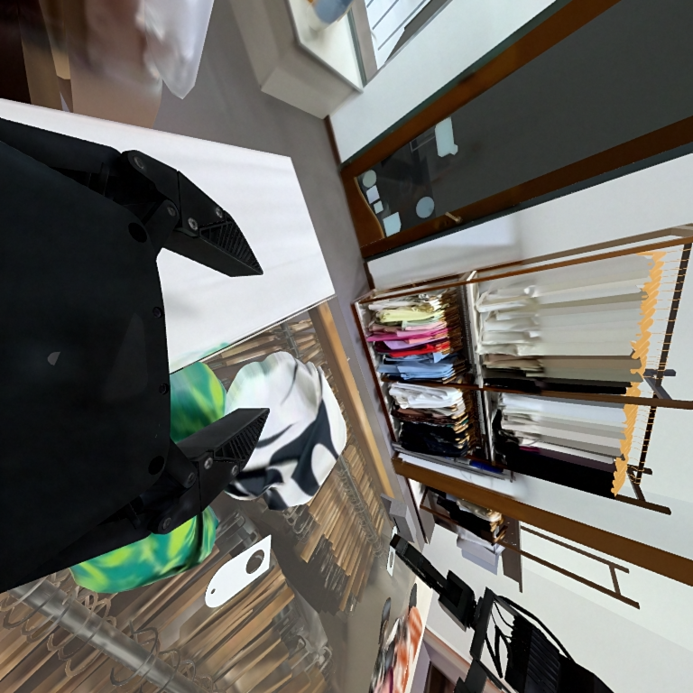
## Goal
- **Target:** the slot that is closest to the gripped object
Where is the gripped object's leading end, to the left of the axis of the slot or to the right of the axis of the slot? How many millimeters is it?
Can't tell exactly from this view: somewhere between 9.0 mm left and 2.0 mm right. I'd look again from closer, or from another side.
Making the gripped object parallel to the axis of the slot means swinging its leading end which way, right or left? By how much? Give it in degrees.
2° right
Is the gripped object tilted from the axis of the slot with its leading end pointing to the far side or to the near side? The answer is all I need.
Near side
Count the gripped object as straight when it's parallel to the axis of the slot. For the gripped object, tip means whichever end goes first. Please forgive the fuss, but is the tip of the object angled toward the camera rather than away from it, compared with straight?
Yes
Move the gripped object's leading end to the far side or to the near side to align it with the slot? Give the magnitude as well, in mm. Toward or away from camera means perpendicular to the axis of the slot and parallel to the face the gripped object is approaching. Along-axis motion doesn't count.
Unclear from this view: probably between 14.0 mm to the near side and 8.0 mm to the far side. A closer look or another angle would help.
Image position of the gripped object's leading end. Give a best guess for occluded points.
(395, 526)
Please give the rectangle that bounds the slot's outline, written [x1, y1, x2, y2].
[393, 518, 399, 531]
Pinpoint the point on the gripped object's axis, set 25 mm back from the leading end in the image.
(394, 538)
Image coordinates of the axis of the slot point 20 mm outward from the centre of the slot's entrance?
(395, 533)
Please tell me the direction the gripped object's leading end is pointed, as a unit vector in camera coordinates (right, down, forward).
[0.35, -0.56, 0.75]
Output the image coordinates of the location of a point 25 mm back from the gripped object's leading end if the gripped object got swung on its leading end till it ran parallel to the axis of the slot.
(393, 538)
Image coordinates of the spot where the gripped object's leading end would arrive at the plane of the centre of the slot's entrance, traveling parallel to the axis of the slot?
(395, 525)
